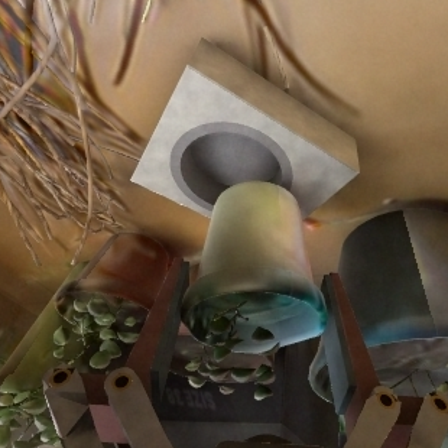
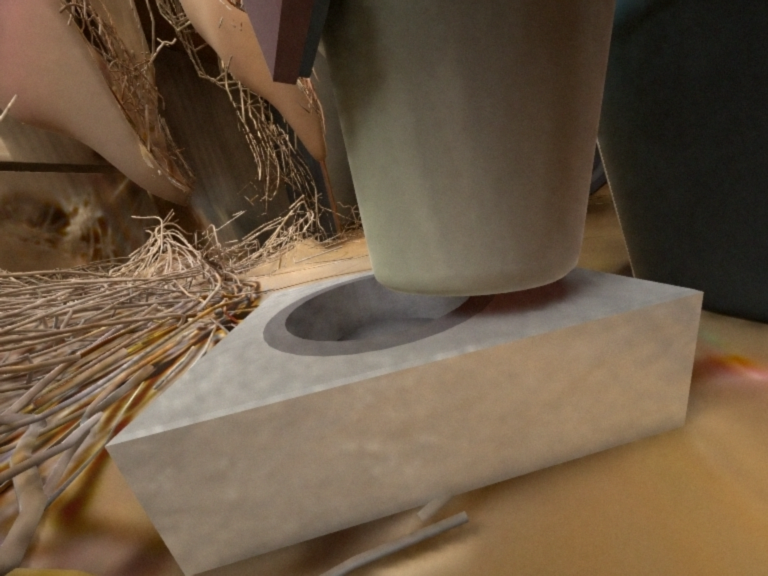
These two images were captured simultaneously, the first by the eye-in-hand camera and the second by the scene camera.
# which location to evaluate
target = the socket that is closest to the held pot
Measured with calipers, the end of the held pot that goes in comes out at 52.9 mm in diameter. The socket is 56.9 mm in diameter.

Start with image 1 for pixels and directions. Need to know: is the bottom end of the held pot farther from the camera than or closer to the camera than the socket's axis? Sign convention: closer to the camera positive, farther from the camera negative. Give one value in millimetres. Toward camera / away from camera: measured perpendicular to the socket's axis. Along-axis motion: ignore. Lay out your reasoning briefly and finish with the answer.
Image 1: leading end at [256, 209], socket at [231, 175]
Image 2: leading end at [464, 273], socket at [378, 295]
Let g be the gap along the axis, d the offset away from image 1's camera, and s the offset to the right in image 1
s ≈ 18.1 mm
In image 1 it looks 16.0 mm out along the axis: 0.68 g + 0.73 d - 0.05 s = 16.0
In image 2 it looks 1.0 mm out along the axis: 0.96 g - 0.26 d + 0.13 s = 1.0
Solving: g = 3.9 mm, d = 19.5 mm
Answer: -19.5
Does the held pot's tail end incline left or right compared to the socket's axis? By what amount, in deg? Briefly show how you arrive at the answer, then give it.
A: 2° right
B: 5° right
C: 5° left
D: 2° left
Leading end at [256, 209]
50 mm back along its center line: [254, 283]
If it were straight, that would be at [246, 282]
The difference has a component of 8.6 px right
At about 2.0 px/mm, that's 8.6 / 2.0 = 4.3 mm
Its tail end leans asin(4.3 / 50) = 5° that way, so its leading end points left
Answer: B
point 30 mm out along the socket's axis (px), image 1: [221, 215]
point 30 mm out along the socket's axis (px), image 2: [356, 196]
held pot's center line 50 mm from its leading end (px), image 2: [452, 64]
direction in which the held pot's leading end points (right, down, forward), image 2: [0.13, 0.97, 0.22]
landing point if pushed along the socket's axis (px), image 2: [466, 286]
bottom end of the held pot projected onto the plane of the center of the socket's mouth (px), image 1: [257, 204]
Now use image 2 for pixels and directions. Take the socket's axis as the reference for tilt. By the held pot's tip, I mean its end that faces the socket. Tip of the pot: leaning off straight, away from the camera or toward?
Toward
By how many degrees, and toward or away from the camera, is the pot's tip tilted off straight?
3 degrees, toward the camera.
